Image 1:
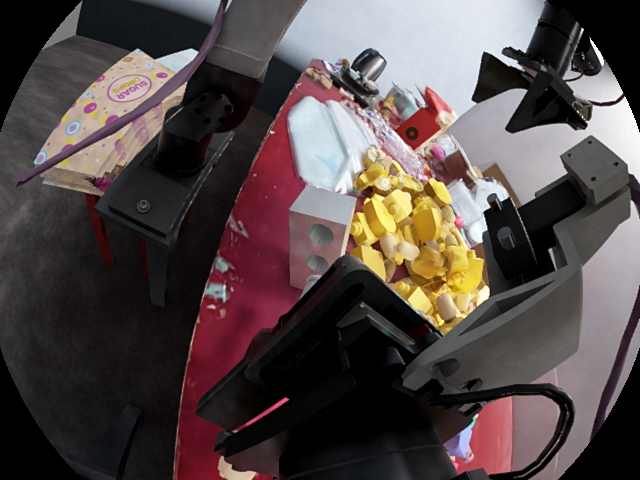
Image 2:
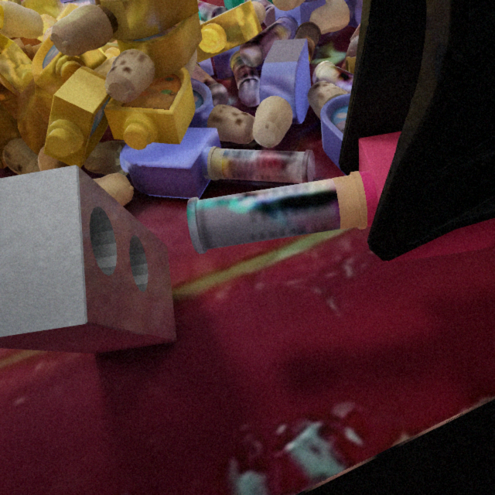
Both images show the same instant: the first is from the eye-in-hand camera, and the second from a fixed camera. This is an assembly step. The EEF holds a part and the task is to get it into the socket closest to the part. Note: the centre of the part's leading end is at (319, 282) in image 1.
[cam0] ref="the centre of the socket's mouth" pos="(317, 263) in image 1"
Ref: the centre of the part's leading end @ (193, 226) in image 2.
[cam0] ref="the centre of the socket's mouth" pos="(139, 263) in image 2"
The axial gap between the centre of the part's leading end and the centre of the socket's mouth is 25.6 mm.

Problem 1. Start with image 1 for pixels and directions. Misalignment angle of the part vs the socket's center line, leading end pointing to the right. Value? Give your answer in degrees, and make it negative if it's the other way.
1

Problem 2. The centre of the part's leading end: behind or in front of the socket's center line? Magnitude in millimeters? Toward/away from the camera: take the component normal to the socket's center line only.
in front, 8 mm

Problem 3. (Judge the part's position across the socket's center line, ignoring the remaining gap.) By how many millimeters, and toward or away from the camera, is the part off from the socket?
8 mm toward the camera.

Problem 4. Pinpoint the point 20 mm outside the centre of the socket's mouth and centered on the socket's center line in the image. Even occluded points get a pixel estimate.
(310, 278)

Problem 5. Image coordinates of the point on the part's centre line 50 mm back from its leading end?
(299, 330)

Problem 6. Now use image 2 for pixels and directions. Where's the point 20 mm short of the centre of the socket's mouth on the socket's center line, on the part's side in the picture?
(185, 255)

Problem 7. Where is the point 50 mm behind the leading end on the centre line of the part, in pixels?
(315, 207)

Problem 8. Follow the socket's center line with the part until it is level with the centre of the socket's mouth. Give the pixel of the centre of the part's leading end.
(132, 236)

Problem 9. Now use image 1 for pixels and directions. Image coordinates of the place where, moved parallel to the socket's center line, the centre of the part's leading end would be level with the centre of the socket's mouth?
(328, 262)

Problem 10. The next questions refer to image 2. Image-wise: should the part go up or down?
Down

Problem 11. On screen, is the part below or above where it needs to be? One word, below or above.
above
